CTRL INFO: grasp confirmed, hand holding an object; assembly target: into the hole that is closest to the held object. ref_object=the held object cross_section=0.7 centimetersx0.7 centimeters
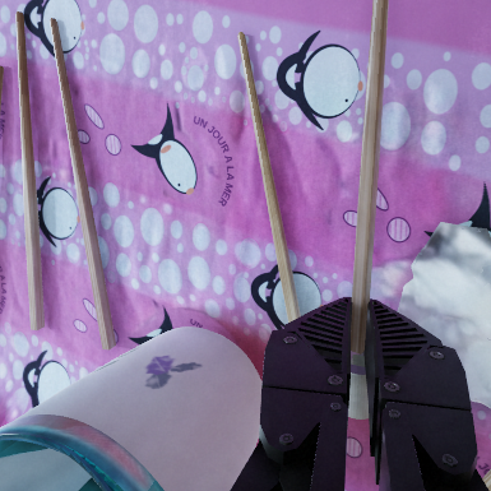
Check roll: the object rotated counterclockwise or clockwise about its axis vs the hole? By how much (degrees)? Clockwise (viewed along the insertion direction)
Can't tell exactly from this view: probably between 37° clockwise and 4° clockwise. A closer look or another angle would help.

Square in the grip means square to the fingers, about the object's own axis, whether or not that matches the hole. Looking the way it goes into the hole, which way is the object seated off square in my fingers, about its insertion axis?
Clockwise

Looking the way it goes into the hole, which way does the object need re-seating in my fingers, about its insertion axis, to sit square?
Counterclockwise

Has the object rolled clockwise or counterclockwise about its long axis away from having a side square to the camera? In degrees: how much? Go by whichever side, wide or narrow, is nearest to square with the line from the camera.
Hard to tell from this view: somewhere between 39° clockwise and 6° clockwise. I'd look again from closer, or from another side.

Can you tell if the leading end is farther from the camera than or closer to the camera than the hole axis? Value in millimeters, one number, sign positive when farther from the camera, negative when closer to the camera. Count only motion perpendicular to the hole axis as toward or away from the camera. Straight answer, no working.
+2

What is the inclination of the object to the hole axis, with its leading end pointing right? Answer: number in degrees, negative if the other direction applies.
-1

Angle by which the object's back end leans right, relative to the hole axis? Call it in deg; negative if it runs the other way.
+1

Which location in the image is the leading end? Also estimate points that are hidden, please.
(357, 352)

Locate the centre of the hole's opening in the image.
(360, 360)

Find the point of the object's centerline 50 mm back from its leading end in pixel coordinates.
(363, 252)

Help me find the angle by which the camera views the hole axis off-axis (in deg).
56°

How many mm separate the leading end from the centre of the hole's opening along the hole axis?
3 mm

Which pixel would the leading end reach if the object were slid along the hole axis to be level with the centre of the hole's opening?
(356, 357)

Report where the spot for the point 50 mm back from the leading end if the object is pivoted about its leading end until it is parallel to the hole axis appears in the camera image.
(362, 251)
